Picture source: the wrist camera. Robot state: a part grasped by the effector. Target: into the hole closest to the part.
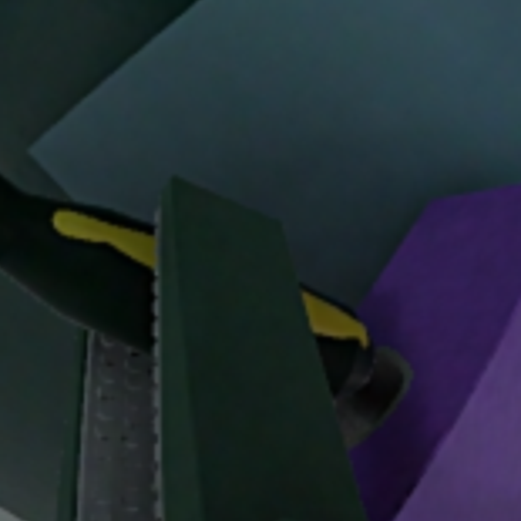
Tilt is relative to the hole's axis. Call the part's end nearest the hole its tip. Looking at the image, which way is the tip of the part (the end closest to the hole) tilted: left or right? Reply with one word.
right
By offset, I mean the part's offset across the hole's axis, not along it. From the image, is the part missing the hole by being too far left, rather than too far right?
No
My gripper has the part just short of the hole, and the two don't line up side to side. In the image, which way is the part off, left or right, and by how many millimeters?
Right, 6.9 mm
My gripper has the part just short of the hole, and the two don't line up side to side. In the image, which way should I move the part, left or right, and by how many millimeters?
Left, 6.9 mm
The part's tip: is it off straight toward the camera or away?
Away, by 9°.
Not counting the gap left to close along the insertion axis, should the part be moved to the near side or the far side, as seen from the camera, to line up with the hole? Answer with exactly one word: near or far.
far
